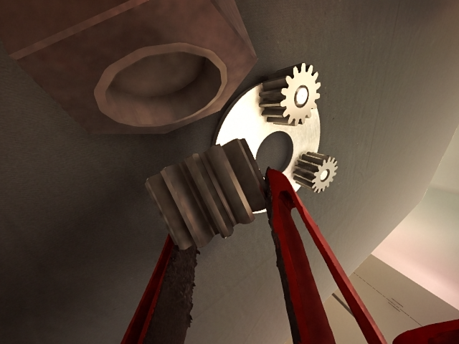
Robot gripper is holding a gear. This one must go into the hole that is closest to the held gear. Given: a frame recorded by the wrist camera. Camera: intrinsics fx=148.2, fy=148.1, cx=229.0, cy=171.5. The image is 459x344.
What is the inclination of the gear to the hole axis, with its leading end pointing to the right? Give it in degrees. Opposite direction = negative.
-2.8

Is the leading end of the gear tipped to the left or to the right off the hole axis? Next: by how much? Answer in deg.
Left, 2.8°

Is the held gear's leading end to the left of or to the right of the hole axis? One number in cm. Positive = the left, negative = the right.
0.0

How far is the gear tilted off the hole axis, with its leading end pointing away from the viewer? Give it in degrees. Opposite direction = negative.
-0.3

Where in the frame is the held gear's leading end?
[198, 160]

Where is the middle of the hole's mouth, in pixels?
[171, 98]

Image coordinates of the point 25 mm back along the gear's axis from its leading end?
[223, 214]

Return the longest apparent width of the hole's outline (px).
117 px

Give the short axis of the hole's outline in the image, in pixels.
68 px

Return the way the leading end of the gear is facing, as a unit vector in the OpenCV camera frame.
[-0.42, -0.90, -0.04]

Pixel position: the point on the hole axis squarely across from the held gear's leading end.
[198, 160]

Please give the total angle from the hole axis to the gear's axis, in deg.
2.8°
